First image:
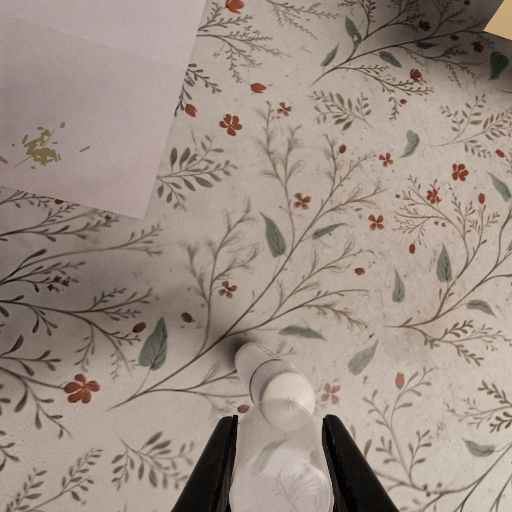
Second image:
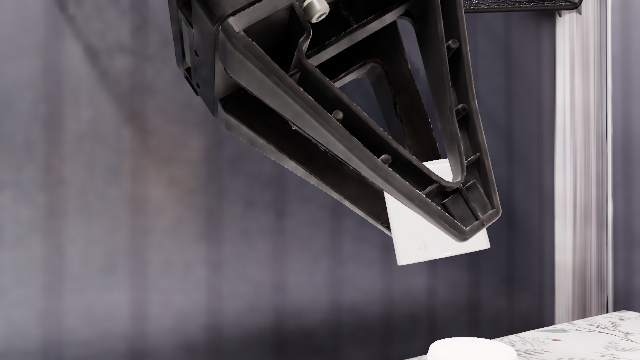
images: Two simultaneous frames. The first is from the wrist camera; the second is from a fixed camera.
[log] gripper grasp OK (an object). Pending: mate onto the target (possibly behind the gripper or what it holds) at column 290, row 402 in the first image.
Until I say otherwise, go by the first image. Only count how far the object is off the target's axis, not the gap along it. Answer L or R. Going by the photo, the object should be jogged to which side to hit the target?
R
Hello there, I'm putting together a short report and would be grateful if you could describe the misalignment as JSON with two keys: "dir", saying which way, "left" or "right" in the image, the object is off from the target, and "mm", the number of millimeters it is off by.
{"dir": "left", "mm": 10}
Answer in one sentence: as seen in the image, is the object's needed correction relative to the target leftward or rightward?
Its needed correction is rightward.
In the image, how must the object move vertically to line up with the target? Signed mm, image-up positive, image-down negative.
+4 mm
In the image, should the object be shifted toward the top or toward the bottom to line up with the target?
Toward the top
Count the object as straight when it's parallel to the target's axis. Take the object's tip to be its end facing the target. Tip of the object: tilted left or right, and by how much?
Right by 12°
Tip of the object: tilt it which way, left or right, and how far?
12° to the left
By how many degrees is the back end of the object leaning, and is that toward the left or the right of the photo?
12°, toward the left.
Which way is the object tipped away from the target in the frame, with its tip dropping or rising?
rising
